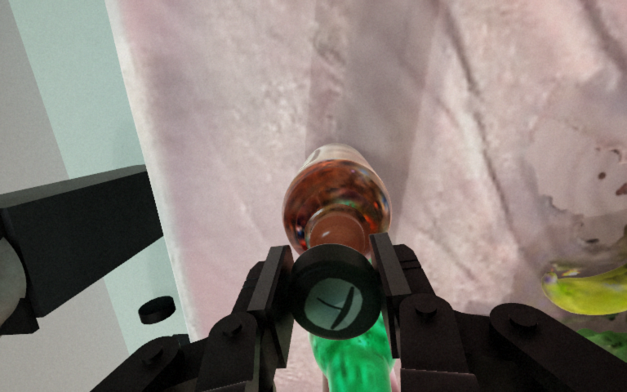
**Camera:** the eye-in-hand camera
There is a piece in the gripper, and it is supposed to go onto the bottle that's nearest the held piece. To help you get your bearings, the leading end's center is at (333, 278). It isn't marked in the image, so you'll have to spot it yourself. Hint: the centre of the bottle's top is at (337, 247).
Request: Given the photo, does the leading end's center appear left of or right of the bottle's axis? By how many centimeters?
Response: 0.23 cm left
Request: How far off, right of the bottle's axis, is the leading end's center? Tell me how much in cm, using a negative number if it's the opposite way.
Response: -0.23
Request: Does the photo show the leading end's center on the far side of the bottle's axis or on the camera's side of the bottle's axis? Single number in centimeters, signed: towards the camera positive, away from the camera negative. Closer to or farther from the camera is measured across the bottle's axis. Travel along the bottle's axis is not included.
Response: -0.05
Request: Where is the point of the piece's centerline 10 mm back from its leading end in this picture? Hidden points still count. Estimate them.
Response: (332, 294)
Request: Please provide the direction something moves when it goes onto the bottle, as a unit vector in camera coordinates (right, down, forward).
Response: [0.05, -0.23, 0.97]
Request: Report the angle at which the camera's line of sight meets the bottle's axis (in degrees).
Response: 22.9
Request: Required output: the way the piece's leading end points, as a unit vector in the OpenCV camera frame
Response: [0.07, -0.29, 0.95]
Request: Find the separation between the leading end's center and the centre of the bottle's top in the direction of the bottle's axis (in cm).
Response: 2.74
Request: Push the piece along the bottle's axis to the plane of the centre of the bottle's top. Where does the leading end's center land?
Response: (332, 248)
